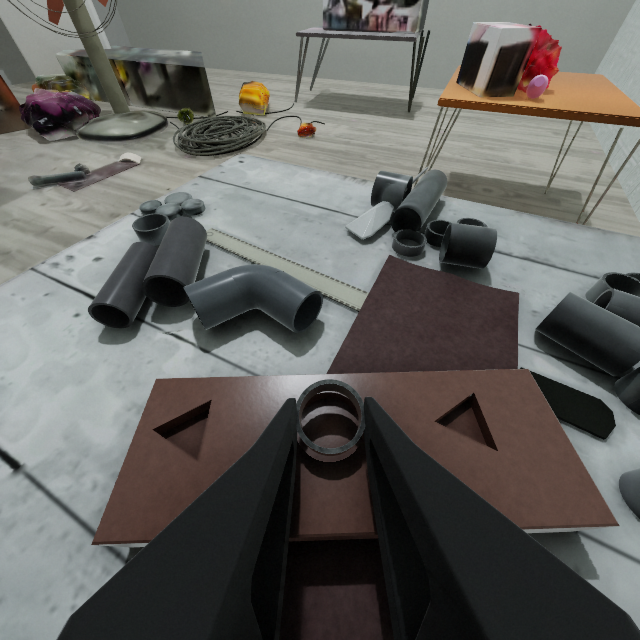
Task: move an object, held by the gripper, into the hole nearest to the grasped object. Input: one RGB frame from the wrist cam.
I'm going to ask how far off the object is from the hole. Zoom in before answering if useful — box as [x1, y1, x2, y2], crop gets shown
[270, 370, 400, 500]
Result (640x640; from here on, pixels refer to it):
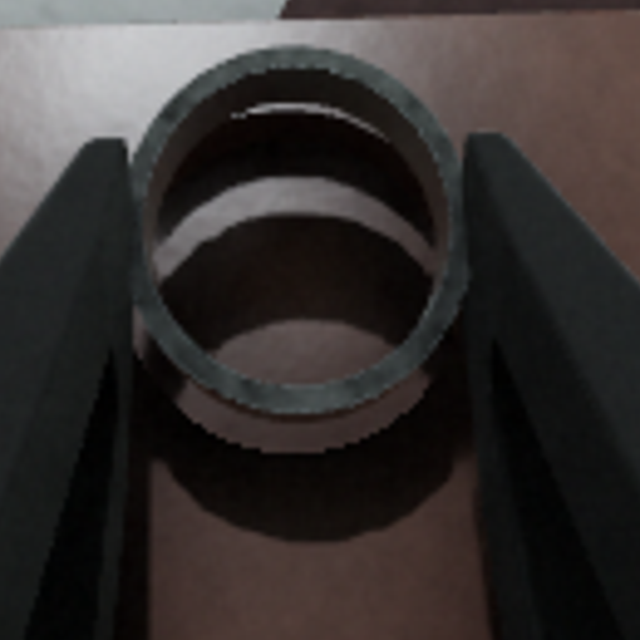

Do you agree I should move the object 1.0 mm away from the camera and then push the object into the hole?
No. That move goes the wrong way. Swing the object's rear end 11° away from the camera, pivoting on its bottom. Shift the object 1.0 mm toward the camera. Then guide it straight in.

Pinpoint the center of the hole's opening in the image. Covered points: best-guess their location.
[290, 267]

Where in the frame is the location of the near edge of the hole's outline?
[279, 453]

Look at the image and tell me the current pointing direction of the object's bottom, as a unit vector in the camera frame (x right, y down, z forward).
[0.02, 0.49, 0.87]

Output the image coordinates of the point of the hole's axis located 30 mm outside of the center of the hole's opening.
[300, 107]

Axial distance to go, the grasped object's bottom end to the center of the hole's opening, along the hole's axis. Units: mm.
2.9 mm

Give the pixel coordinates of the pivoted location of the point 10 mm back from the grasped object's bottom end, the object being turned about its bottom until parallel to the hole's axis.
[297, 195]

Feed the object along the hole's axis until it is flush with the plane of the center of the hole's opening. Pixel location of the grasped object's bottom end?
[294, 256]

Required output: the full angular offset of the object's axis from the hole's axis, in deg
11°

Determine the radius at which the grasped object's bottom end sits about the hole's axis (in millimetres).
1.0 mm
